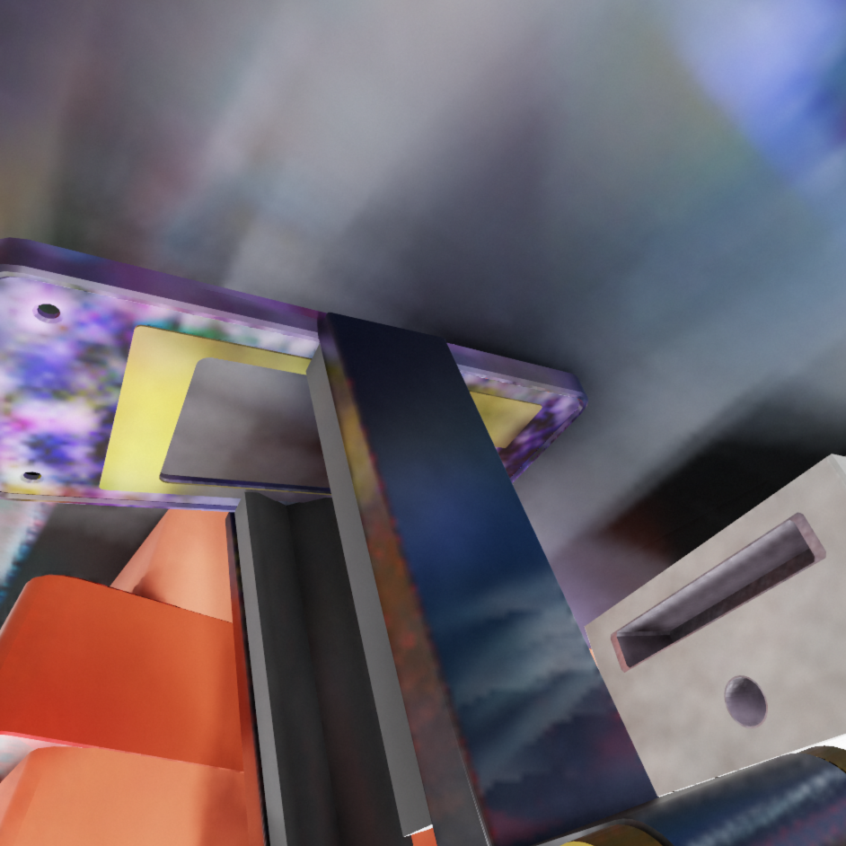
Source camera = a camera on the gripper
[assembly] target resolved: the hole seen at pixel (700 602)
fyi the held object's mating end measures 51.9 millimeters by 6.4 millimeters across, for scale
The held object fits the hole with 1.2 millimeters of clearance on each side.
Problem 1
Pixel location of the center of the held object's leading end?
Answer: [524, 458]
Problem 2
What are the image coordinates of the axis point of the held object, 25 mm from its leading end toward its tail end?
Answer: [435, 446]
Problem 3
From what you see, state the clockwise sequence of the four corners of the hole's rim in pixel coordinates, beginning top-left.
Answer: [615, 633], [791, 518], [817, 560], [628, 668]
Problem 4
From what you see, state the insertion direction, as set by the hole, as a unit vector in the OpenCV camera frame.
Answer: [0.87, 0.12, 0.47]
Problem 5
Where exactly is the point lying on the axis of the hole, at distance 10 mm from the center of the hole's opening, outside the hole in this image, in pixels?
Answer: [666, 602]
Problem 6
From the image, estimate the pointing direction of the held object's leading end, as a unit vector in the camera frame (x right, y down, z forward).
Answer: [0.83, 0.11, 0.55]
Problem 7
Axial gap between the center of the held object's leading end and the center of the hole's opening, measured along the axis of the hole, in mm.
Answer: 28.3 mm
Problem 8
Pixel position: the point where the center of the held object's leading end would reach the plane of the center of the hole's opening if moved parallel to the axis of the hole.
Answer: [614, 471]
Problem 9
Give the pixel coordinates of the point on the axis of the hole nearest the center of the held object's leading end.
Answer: [598, 601]
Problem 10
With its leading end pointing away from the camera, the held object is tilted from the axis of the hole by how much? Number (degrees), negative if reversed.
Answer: 5
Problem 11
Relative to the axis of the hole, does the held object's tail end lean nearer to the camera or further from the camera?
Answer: nearer
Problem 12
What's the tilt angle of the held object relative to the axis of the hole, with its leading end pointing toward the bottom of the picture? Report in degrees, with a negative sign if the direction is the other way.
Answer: -1
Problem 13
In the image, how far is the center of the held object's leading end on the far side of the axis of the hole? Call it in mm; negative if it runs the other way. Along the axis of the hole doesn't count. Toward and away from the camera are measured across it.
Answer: 28.9
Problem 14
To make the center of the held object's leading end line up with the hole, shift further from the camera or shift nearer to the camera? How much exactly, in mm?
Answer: 28.9 mm nearer
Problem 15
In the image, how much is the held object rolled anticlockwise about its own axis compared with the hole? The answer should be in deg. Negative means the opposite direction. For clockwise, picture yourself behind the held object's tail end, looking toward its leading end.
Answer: 0
